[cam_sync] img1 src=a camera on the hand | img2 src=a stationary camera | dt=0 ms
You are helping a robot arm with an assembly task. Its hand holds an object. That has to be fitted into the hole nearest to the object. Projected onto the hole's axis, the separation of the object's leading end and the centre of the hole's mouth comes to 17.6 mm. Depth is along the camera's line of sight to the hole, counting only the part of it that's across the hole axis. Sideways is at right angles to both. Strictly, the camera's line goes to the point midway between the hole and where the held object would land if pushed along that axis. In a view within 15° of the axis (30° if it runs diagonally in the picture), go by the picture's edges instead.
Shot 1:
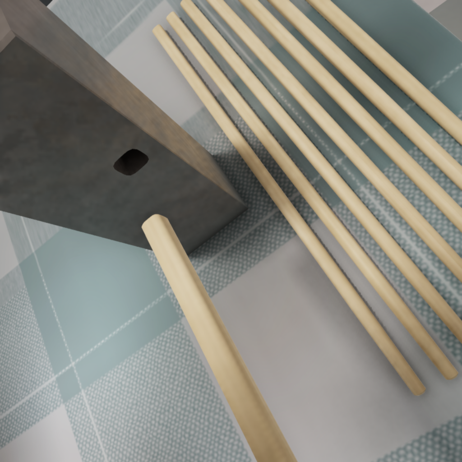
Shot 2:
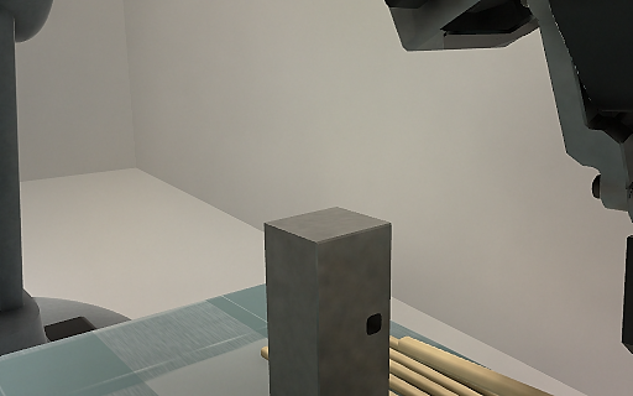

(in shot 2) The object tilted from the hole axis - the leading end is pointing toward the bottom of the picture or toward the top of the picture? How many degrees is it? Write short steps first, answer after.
Leading end at [402, 344]
30 mm back along its center line: [470, 372]
If it were straight, that would be at [469, 376]
The difference has a component of 4.2 px toward the top of the picture
At about 3.11 px/mm, that's 4.2 / 3.11 = 1.4 mm
Its rear end leans asin(1.4 / 30) = 3° that way, so its leading end points toward the bottom of the picture
=> 3 degrees down
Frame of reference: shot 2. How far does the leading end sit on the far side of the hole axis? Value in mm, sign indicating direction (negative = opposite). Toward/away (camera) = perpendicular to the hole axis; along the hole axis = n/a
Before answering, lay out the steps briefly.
Shot 2: leading end at [402, 344], hole at [374, 324]
Shot 1: leading end at [154, 221], hole at [131, 162]
Let g be the gap along the axis, d the offset away from shot 2's camera, and s the offset downward in shot 2
s ≈ 2.0 mm
In shot 2 it looks 12.2 mm out along the axis: 0.76 g + 0.65 d = 12.2
In shot 1 it looks -2.1 mm across the axis (right is positive): 0.98 d - 0.21 s = -2.1
Solving: g = 17.5 mm, d = -1.7 mm
=> -1.7
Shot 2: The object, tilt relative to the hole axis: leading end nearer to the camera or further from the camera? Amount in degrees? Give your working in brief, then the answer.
Leading end at [402, 344]
30 mm back along its center line: [470, 372]
If it were straight, that would be at [469, 376]
The difference has a component of 1.2 px nearer to the camera
At about 1.7 px/mm, that's 1.2 / 1.7 = 0.7 mm
Its rear end leans asin(0.7 / 30) = 1° that way, so its leading end points further from the camera
=> 1 degree further
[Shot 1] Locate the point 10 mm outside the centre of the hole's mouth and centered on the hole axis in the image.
[147, 191]
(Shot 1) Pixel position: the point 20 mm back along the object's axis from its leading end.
[189, 291]
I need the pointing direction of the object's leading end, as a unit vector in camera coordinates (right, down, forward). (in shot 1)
[-0.48, -0.76, 0.44]
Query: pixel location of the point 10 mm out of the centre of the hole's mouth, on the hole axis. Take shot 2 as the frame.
[392, 333]
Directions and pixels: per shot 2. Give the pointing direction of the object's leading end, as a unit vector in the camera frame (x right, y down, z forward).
[-0.63, -0.13, 0.77]
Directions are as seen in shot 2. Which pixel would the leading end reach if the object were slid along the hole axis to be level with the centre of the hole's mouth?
[369, 327]
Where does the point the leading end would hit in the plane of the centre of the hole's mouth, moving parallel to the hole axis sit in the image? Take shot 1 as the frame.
[126, 169]
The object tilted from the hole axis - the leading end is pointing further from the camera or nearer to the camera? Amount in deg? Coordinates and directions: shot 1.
3 degrees further
